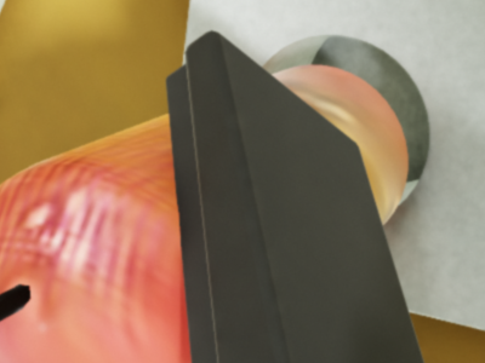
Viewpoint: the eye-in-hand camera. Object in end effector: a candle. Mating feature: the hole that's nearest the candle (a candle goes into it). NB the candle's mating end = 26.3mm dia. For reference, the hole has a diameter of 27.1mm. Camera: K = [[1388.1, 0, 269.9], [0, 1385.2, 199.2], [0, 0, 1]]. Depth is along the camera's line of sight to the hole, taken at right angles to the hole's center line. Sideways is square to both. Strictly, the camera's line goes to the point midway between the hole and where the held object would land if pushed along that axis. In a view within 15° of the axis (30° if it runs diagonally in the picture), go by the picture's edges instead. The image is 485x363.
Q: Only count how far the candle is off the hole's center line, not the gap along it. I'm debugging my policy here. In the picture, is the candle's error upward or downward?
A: Downward

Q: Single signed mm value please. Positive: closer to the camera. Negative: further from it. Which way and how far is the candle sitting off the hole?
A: -3.6

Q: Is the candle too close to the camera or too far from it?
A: Too far
